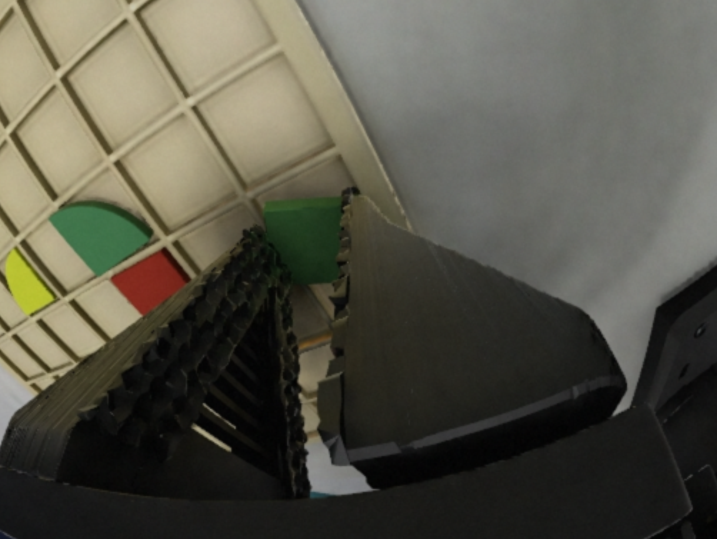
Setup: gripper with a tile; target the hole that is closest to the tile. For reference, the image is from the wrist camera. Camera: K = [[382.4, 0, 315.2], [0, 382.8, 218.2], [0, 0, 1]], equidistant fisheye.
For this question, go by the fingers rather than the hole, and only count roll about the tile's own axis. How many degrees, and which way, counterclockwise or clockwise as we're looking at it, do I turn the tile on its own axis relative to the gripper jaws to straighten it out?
18 degrees counterclockwise
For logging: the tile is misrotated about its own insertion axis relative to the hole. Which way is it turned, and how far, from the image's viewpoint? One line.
clockwise 24 degrees
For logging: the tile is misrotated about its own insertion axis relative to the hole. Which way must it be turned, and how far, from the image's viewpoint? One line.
counterclockwise 24 degrees
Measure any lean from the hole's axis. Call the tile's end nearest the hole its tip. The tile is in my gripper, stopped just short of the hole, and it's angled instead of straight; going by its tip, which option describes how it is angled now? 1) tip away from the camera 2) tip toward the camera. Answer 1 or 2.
2
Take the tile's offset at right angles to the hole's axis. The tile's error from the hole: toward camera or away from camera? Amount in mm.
Away from camera, 4.2 mm.
